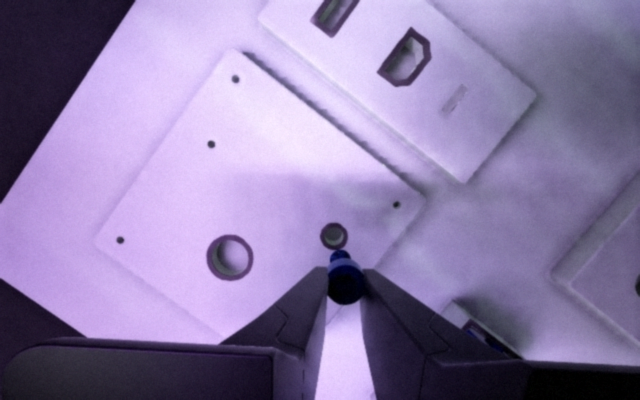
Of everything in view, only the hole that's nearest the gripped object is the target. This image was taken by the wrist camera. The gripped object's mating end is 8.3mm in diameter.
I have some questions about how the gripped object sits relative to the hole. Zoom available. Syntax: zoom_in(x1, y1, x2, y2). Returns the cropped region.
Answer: zoom_in(280, 210, 380, 310)
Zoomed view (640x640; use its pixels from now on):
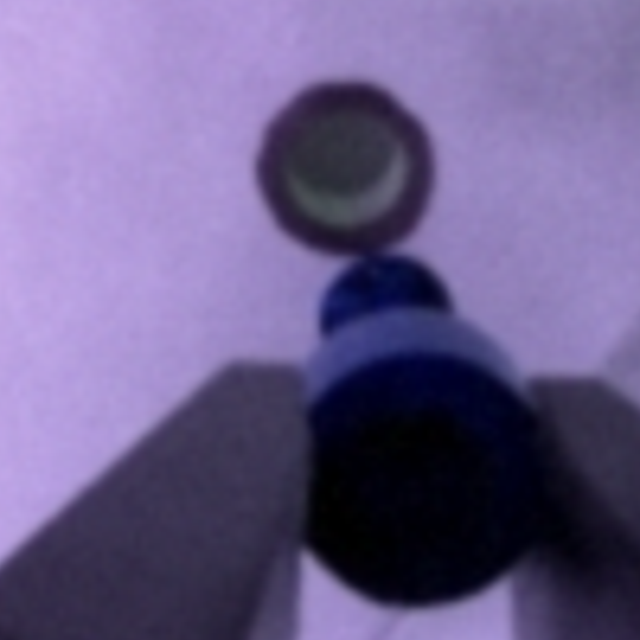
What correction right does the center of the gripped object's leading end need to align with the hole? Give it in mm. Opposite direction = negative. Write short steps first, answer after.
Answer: Leading end at (386, 315), hole at (345, 170)
Gap along the axis ≈ 20.3 mm
Pushed straight in, it lands at (367, 231)
Its miss has a component of 22.3 px right
Scale that way ≈ 13.94 px/mm
Offset = 22.3 / 13.94 = 1.6 mm
Answer: -1.6
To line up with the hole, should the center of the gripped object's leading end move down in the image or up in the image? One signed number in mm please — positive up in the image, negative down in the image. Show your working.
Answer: Leading end at (386, 315), hole at (345, 170)
Gap along the axis ≈ 20.3 mm
Pushed straight in, it lands at (367, 231)
Its miss has a component of 61.1 px down in the image
Scale that way ≈ 13.65 px/mm
Offset = 61.1 / 13.65 = 4.5 mm
Answer: 4.5
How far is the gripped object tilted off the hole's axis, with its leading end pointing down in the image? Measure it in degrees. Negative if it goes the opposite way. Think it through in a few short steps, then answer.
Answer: Leading end at (386, 315)
20 mm back along its center line: (408, 425)
If it were straight, that would be at (410, 430)
The difference has a component of 4.8 px up in the image
At about 18.53 px/mm, that's 4.8 / 18.53 = 0.3 mm
Its back end leans asin(0.3 / 20) = 1° that way, so its leading end points down in the image
Answer: 1
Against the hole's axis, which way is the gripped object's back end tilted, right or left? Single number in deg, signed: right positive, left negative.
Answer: 0
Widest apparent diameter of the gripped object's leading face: 134 px
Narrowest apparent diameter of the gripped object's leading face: 130 px
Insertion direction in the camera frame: [0.00, -0.11, 0.99]
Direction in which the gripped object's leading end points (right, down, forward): [0.01, -0.10, 0.99]
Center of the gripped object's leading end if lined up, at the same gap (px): (360, 245)
